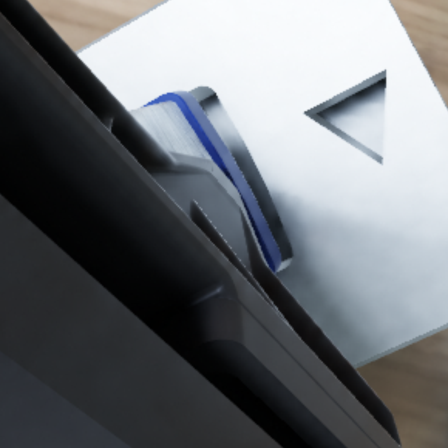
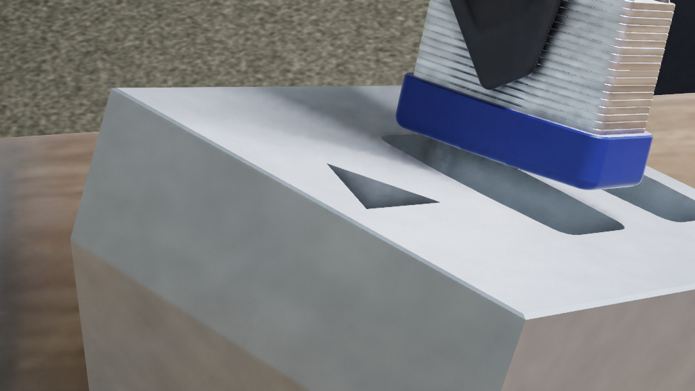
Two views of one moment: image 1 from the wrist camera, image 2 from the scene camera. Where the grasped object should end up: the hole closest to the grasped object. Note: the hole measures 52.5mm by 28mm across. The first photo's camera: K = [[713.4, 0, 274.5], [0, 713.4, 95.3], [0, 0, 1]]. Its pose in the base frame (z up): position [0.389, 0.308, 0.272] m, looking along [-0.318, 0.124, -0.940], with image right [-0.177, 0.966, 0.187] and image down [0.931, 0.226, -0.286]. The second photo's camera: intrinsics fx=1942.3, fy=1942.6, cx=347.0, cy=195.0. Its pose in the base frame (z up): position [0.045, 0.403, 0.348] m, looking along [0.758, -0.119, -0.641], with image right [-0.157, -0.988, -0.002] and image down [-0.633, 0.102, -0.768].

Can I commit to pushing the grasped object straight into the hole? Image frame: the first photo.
No. Tilt the grasped object's back end 7 degrees up in the image, pivoting on its leading end. Shift the grasped object 1.7 mm toward the camera. Then slide it straight in.
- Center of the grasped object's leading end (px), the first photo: [198, 195]
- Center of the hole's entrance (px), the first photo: [211, 190]
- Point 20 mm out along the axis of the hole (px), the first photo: [184, 199]
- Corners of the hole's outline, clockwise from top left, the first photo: [125, 126], [213, 77], [302, 259], [209, 304]
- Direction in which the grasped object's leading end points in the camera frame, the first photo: [0.17, -0.07, 0.98]
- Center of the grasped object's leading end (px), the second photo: [514, 156]
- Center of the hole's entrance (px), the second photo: [501, 181]
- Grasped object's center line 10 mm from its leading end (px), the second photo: [525, 110]
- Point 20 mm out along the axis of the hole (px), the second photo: [530, 94]
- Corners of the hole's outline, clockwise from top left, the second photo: [370, 135], [446, 132], [635, 228], [564, 236]
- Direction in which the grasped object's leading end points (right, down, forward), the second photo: [-0.20, 0.96, 0.21]
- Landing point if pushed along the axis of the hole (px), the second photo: [506, 181]
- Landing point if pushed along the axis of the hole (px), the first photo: [205, 193]
